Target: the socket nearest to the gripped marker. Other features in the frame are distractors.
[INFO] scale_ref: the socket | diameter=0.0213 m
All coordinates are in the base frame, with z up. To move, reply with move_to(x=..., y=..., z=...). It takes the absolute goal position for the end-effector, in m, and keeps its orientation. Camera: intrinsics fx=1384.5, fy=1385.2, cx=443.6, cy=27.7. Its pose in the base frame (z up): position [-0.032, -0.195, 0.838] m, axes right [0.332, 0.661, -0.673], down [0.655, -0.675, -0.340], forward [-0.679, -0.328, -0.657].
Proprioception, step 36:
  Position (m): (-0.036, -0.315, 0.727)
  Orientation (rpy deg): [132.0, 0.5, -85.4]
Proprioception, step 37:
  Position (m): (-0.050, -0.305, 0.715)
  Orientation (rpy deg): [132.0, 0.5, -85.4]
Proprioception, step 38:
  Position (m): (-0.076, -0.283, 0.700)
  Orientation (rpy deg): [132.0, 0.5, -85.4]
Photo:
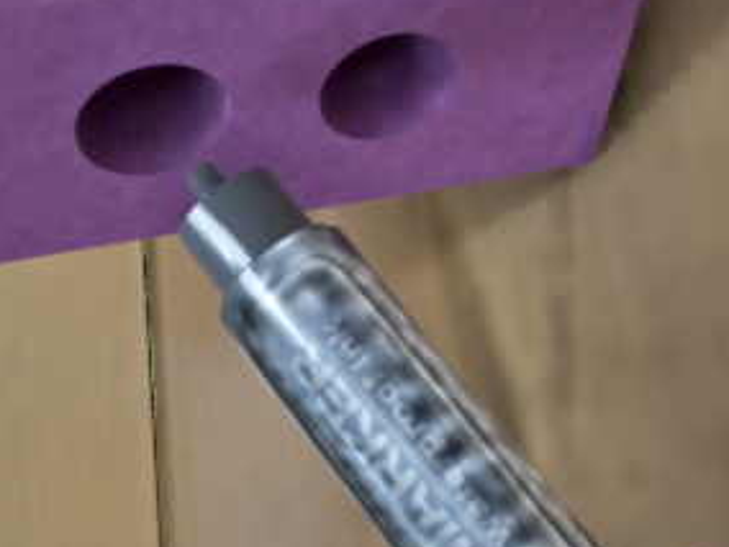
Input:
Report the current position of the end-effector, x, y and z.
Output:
(-0.076, -0.283, 0.700)
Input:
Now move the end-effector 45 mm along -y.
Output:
move_to(x=-0.076, y=-0.328, z=0.700)
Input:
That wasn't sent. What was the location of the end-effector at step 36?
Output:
(-0.036, -0.315, 0.727)
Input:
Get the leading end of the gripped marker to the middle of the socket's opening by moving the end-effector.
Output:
move_to(x=-0.086, y=-0.286, z=0.702)
